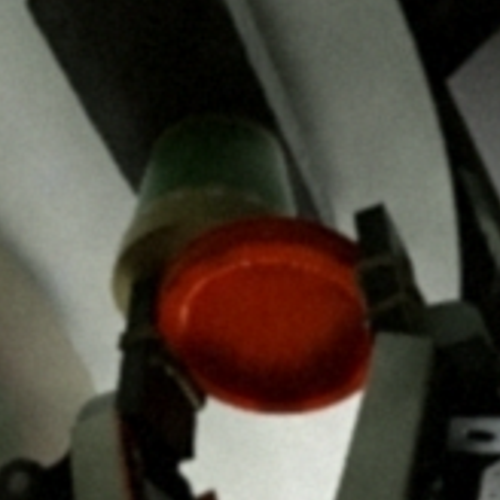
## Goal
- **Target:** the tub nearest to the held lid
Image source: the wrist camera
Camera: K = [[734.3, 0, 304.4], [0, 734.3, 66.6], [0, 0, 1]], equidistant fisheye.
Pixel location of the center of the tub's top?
(212, 295)
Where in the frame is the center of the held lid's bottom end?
(276, 316)
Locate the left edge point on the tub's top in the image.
(110, 293)
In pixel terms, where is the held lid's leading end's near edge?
(280, 214)
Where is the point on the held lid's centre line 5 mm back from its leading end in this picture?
(275, 330)
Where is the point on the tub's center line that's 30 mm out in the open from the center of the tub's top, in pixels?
(209, 401)
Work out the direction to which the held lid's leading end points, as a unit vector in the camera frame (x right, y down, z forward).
[0.03, -0.34, 0.94]
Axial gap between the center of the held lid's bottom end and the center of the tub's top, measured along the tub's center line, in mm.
9.8 mm
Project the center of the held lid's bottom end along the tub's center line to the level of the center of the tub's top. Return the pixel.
(274, 283)
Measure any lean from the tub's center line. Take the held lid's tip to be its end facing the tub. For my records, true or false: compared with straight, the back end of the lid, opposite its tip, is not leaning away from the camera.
True
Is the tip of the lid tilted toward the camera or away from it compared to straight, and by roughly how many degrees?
Away from the camera, 9°
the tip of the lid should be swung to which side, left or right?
left
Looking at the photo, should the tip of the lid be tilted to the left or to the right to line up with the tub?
To the left.
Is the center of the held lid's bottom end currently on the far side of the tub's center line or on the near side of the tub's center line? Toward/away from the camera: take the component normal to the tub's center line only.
near side
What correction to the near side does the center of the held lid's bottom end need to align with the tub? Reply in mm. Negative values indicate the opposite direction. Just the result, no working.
-3.6
